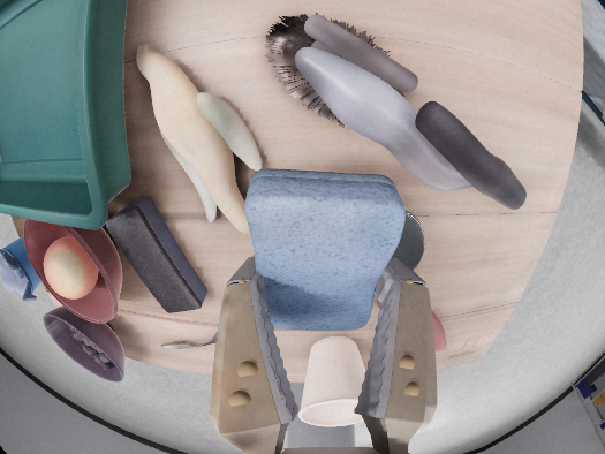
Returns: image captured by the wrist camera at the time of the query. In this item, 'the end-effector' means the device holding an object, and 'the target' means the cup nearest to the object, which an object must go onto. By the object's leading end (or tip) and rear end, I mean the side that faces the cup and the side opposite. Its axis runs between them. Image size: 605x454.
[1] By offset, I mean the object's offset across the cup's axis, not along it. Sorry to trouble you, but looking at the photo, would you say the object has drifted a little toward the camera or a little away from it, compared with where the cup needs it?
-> toward
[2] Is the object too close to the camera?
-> Yes.
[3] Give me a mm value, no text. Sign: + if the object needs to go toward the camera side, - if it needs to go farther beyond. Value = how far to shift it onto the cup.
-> -19.0
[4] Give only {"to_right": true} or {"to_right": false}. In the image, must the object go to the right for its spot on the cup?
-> {"to_right": true}
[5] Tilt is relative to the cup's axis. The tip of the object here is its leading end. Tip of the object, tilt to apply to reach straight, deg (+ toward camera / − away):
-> -14°
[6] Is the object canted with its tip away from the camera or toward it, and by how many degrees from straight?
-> Tip toward the camera, 14°
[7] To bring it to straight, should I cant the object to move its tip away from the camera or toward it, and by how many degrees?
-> Tip away from the camera, 14°
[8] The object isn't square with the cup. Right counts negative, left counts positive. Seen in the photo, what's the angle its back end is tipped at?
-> 4°
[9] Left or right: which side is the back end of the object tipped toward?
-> Left
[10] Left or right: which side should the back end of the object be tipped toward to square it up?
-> Right
